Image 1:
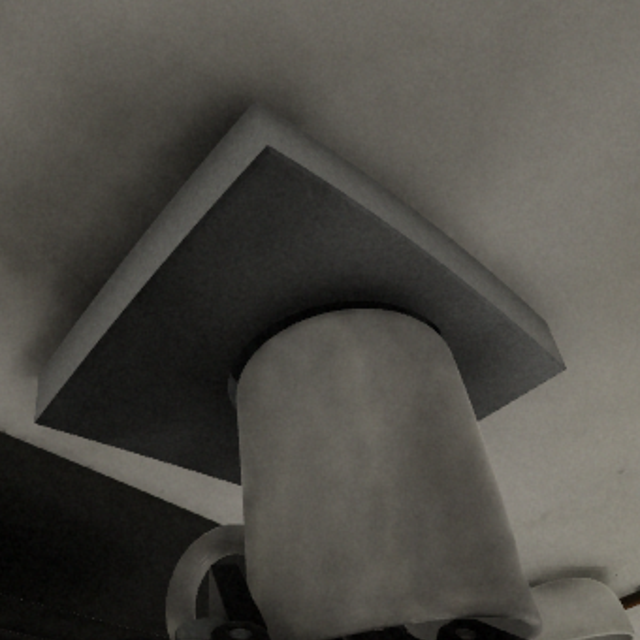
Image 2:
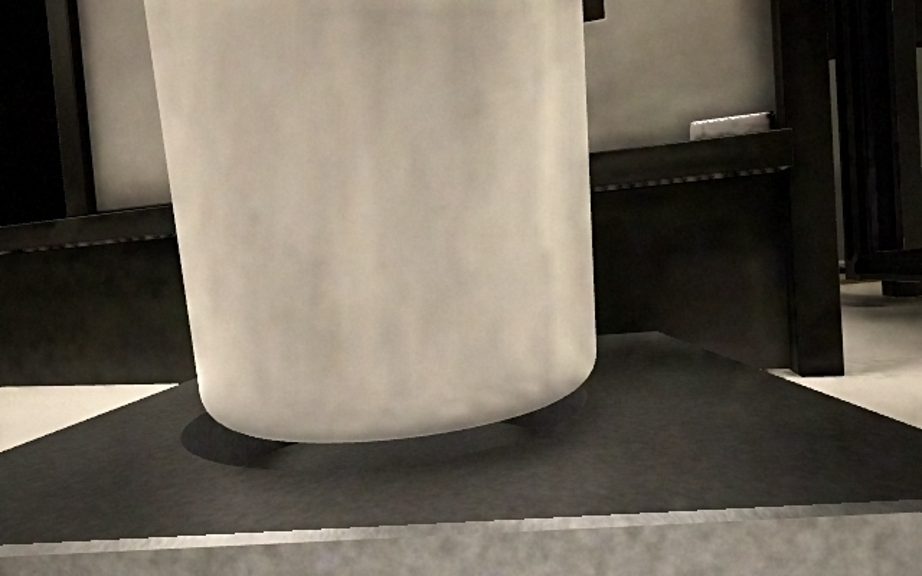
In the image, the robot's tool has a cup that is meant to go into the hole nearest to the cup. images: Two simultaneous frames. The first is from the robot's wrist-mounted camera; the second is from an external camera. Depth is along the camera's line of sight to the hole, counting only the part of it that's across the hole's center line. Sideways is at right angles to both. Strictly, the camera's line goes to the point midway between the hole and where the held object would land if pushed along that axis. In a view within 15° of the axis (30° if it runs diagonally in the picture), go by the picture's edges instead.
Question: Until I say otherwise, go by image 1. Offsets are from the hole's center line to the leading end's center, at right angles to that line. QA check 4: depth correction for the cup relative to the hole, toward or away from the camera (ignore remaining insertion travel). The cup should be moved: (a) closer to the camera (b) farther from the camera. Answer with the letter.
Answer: b

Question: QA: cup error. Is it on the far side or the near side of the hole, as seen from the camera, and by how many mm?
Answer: Near side, 5 mm

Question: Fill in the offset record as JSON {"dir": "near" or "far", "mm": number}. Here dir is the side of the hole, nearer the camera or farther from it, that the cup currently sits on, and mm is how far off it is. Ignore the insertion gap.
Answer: {"dir": "near", "mm": 5}

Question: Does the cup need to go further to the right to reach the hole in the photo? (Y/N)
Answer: N

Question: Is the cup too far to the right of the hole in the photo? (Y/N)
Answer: Y
